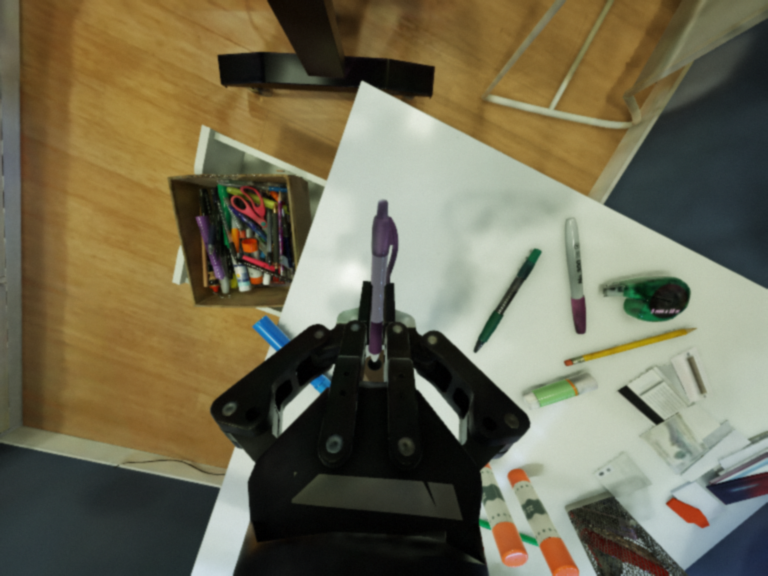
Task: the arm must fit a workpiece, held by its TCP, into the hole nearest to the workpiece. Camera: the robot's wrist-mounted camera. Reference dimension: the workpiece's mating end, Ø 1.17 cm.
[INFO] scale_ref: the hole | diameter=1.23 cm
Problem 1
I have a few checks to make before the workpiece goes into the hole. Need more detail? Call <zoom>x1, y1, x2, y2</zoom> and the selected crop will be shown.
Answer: <zoom>320, 320, 420, 420</zoom>
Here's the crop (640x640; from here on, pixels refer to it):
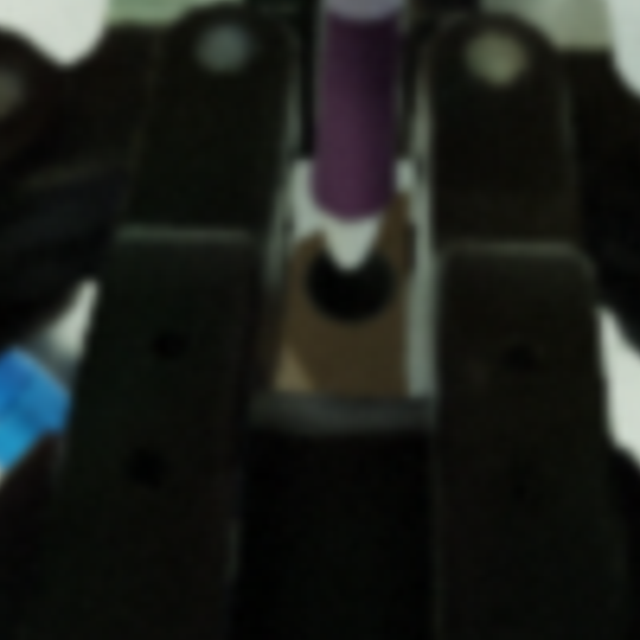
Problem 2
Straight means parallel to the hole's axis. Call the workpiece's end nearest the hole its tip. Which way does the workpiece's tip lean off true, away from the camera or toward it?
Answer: Toward
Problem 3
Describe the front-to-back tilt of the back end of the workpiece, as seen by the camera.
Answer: Leaning away from the camera
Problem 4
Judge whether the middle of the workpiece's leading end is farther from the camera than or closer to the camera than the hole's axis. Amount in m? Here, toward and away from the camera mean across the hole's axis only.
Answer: closer, 0.005 m
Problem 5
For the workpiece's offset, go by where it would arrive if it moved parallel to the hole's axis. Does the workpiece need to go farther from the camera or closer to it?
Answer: Farther from the camera, by 5 mm.
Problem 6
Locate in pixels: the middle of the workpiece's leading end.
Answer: (348, 255)
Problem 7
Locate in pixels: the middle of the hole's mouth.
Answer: (350, 282)
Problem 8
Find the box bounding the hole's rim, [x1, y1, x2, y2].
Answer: [308, 245, 392, 320]
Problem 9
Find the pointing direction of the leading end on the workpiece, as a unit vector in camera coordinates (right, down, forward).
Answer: [-0.06, 0.77, 0.64]
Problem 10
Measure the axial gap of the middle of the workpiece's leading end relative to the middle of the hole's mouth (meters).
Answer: 0.015 m
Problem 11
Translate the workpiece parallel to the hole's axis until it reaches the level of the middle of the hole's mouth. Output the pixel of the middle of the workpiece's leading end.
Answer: (346, 314)
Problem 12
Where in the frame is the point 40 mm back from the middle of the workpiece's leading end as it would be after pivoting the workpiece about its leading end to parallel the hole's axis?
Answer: (356, 72)
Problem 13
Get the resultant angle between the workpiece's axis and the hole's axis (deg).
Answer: 2.2 deg
